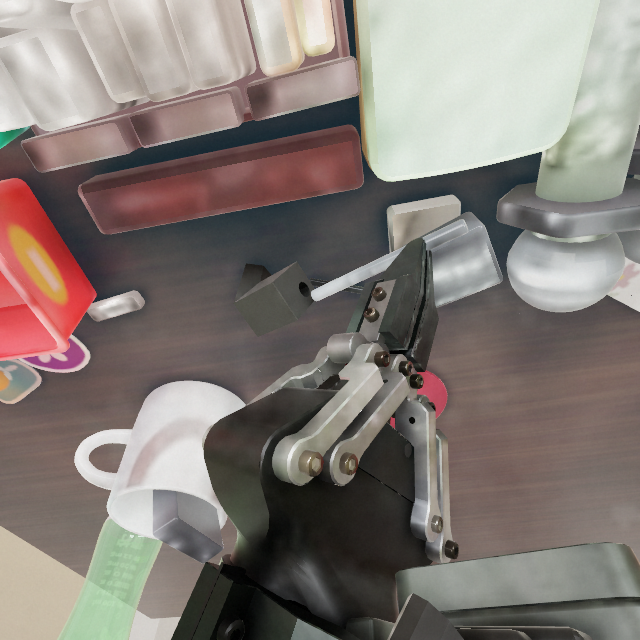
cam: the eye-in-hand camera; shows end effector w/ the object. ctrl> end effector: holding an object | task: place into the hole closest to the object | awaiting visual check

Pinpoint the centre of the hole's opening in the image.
[304, 289]

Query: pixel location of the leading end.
[314, 296]

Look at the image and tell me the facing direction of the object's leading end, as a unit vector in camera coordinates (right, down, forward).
[-0.78, 0.32, 0.54]

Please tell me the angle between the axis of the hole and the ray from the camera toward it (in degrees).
54

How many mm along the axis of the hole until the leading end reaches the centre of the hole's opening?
4 mm

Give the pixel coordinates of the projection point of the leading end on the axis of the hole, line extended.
[309, 287]

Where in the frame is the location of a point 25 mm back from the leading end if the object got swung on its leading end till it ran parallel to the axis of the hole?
[350, 279]

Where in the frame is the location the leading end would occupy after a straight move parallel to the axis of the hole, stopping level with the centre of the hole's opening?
[309, 298]

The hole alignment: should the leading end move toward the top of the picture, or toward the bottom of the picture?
up

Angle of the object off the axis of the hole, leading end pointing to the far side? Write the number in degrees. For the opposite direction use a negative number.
-3
